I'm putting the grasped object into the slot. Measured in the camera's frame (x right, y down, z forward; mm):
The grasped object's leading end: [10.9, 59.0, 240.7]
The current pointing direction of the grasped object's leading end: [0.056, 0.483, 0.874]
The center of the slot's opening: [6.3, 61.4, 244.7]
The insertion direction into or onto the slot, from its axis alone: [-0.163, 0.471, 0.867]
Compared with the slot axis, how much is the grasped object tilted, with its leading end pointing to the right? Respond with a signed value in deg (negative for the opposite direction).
12.6

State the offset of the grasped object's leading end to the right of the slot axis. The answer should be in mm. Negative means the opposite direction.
4

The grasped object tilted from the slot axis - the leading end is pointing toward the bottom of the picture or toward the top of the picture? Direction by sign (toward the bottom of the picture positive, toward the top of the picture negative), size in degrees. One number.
0.4
